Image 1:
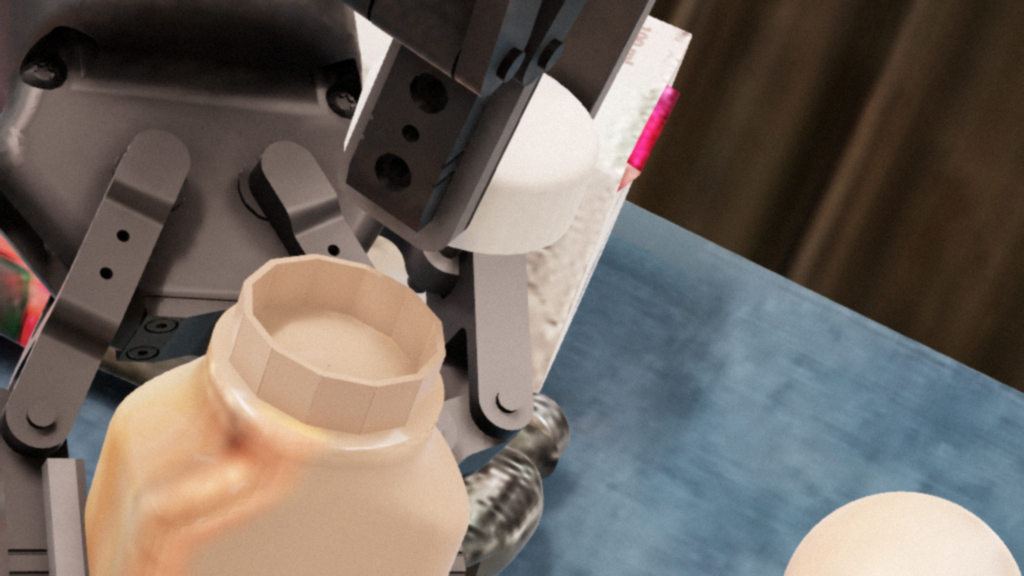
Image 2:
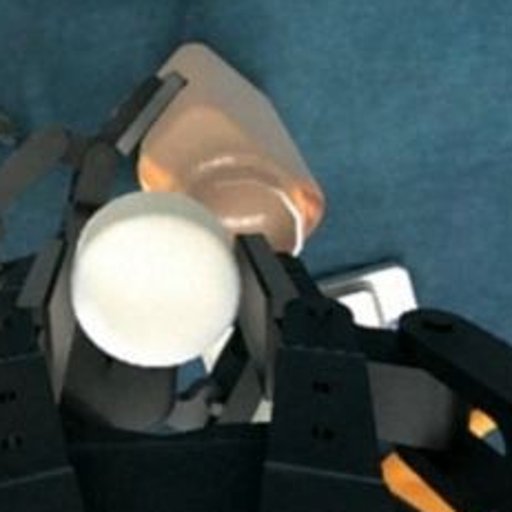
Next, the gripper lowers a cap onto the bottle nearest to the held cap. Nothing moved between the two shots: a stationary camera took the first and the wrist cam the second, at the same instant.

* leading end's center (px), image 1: (459, 179)
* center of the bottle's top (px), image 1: (345, 317)
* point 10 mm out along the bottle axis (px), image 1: (362, 270)
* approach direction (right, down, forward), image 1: [-0.32, 0.78, 0.53]
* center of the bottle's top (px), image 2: (240, 235)
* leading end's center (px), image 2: (154, 263)
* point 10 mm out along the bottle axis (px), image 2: (244, 252)
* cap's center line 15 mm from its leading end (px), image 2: (155, 294)
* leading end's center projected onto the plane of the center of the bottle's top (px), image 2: (156, 228)
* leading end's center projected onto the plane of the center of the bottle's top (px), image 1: (425, 271)

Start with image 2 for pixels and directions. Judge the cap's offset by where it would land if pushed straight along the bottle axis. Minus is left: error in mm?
-23.8 mm

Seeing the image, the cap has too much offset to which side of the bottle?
The left

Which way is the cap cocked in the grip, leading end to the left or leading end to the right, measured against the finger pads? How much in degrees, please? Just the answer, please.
0°

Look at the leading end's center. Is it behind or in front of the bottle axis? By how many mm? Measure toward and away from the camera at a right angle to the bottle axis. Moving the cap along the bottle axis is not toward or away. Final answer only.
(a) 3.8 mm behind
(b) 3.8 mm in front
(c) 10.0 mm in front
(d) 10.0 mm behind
b

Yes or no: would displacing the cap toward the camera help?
No

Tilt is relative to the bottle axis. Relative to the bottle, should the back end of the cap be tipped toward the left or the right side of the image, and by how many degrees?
Toward the left side, 3 degrees

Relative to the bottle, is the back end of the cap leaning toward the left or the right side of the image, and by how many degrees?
Toward the right side, 3 degrees

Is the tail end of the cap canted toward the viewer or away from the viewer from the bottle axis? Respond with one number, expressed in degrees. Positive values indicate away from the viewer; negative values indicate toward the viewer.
-1
